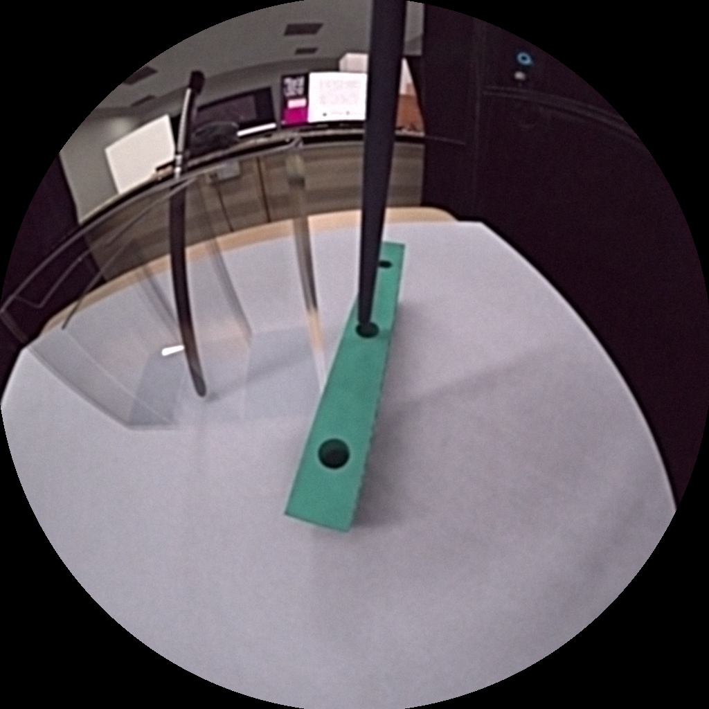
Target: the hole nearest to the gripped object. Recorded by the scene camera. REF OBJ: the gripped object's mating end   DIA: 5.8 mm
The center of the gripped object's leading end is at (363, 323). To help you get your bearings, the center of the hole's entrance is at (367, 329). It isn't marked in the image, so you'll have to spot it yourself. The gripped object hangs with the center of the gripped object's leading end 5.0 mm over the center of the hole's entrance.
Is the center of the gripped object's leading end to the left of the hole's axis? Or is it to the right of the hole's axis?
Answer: Left

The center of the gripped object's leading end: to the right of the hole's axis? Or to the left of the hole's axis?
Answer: Left

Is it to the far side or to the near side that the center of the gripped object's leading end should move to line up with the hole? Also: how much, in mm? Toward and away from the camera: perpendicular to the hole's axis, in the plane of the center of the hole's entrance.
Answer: Far side, 2.3 mm

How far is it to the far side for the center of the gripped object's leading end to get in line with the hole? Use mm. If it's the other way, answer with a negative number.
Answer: 2.3

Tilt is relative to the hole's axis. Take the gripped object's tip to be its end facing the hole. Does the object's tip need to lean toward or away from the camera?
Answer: It needs to lean away from the camera.

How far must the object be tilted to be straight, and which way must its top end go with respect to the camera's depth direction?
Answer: 6 degrees, top end toward the camera

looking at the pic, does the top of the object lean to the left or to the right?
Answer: right

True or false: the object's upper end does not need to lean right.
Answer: true

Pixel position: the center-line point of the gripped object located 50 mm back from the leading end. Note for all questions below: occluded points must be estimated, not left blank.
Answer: (378, 150)

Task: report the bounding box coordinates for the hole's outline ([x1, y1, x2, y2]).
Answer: [355, 320, 379, 338]

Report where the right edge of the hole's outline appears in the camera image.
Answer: (379, 330)

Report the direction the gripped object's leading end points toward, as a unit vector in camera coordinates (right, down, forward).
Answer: [-0.05, 0.68, 0.73]

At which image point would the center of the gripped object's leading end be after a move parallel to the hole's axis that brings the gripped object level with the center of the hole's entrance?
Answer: (363, 334)

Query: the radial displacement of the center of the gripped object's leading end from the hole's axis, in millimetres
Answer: 2.6 mm
